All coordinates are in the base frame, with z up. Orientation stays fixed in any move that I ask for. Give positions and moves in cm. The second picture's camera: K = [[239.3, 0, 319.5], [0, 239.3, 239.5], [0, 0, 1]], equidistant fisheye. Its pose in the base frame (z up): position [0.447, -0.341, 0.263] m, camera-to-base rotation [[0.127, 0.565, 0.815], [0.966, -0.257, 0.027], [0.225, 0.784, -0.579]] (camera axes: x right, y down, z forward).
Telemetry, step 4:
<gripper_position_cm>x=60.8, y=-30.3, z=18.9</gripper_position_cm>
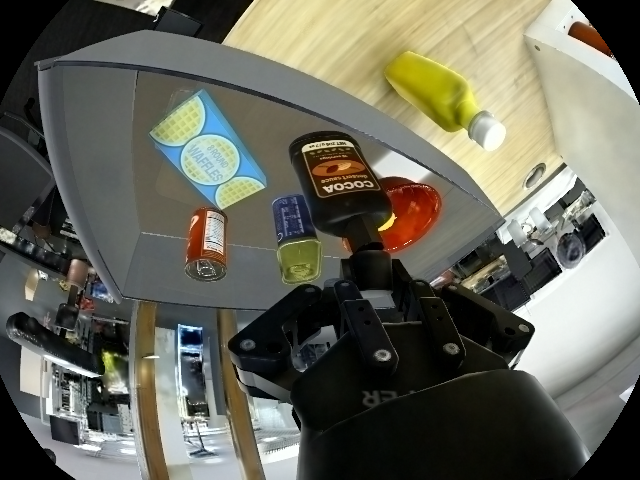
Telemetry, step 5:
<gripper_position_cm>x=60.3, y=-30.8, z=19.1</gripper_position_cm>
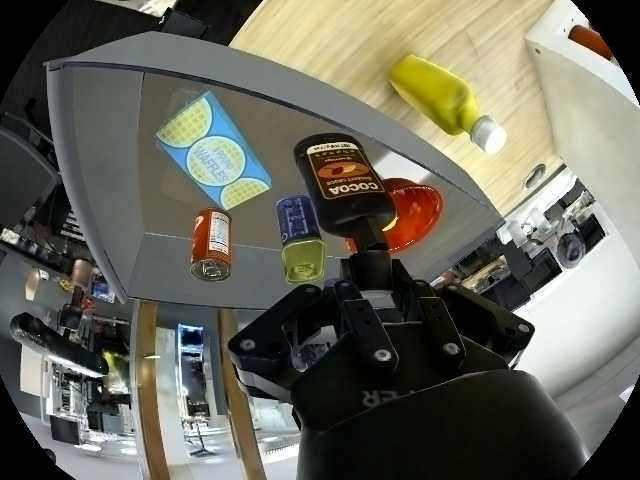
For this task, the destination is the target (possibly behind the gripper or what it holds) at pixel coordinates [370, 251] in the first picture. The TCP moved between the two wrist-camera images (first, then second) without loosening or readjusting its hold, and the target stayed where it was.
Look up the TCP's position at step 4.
x=60.8, y=-30.3, z=18.9
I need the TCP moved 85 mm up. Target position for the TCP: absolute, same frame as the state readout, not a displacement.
x=60.3, y=-30.8, z=27.6
